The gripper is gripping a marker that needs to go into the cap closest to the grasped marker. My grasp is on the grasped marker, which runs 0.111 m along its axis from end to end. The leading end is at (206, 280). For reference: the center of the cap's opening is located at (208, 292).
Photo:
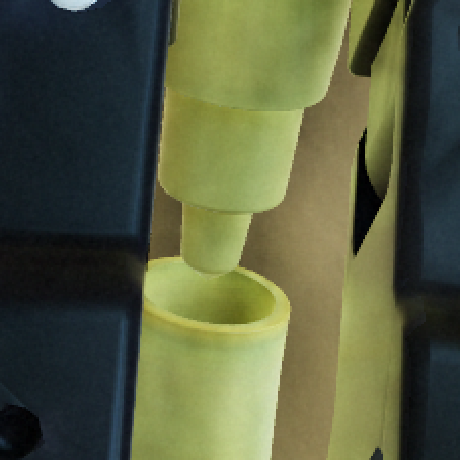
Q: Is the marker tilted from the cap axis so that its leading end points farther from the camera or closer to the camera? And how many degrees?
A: farther, 1 deg

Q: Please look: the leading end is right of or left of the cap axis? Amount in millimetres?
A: 0 mm

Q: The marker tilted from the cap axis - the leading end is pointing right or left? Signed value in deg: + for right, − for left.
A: 1

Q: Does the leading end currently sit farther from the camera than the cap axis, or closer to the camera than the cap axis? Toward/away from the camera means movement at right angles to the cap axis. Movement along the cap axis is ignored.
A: closer

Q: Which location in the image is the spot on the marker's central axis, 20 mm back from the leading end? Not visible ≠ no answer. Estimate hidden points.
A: (239, 69)

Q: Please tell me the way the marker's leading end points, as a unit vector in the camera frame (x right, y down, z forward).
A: [-0.15, 0.96, 0.23]

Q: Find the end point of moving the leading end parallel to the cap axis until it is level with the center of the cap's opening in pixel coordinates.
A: (201, 308)

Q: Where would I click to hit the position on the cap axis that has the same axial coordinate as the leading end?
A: (213, 264)

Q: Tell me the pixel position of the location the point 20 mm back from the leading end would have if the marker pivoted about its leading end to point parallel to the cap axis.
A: (245, 69)

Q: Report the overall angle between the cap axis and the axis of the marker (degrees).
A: 2 deg
